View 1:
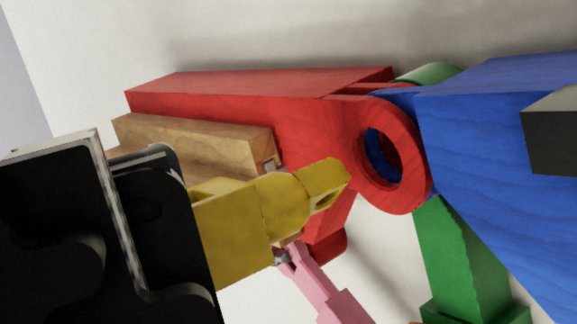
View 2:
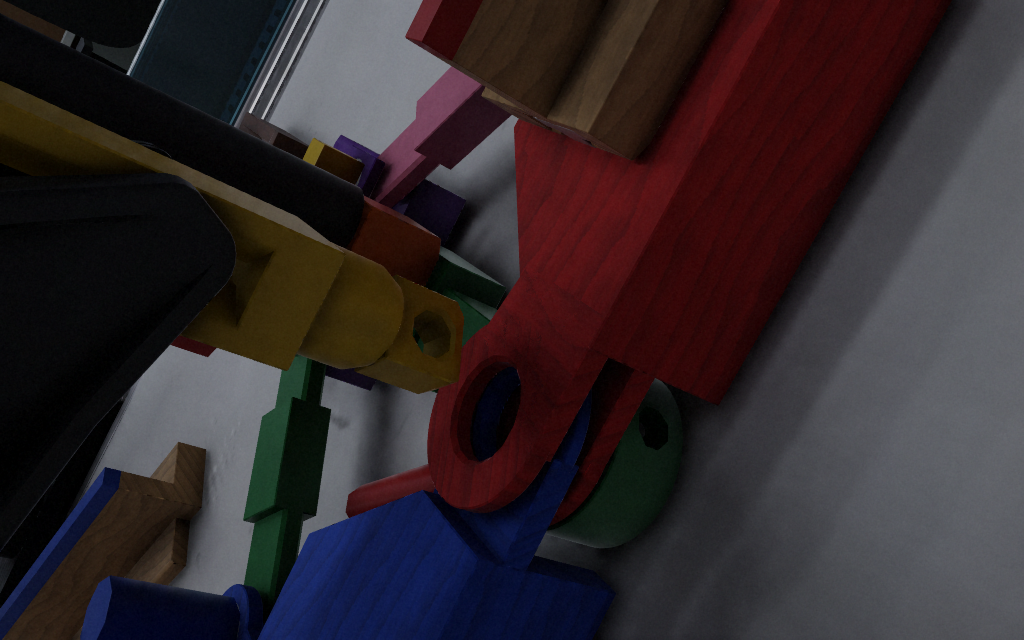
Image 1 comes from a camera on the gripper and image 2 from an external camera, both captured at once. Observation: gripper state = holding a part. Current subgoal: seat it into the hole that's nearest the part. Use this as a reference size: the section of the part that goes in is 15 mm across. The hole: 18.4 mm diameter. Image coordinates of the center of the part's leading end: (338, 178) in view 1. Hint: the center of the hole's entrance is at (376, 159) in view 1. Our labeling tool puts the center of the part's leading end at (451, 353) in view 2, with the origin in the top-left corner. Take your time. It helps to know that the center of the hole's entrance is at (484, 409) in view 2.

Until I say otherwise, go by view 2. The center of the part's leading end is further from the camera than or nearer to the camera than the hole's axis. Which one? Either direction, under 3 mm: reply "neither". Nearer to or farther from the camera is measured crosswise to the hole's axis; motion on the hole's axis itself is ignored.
neither
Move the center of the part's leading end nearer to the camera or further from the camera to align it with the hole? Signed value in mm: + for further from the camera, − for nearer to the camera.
-1.1
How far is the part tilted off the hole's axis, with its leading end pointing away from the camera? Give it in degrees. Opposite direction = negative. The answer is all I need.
4
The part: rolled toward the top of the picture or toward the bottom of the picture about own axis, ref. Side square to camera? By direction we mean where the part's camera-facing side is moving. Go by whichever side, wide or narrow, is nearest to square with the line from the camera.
up
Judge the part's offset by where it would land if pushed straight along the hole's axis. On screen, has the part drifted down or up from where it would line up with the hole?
Up
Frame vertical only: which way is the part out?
Toward the top
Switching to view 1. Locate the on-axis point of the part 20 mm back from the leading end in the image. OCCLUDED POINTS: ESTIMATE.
(282, 203)
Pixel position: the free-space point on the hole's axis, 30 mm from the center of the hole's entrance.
(295, 203)
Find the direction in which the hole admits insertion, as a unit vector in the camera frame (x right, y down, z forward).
[0.78, -0.39, 0.49]
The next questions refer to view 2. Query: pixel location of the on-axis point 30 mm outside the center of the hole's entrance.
(336, 355)
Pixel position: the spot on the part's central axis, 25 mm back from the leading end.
(328, 304)
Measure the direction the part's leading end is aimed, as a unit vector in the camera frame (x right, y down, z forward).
[0.73, 0.33, 0.60]
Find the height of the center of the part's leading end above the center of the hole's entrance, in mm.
9.8
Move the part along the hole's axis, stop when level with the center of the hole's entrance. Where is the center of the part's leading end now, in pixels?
(495, 370)
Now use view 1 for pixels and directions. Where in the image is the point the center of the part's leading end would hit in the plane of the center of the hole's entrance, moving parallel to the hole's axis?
(363, 165)
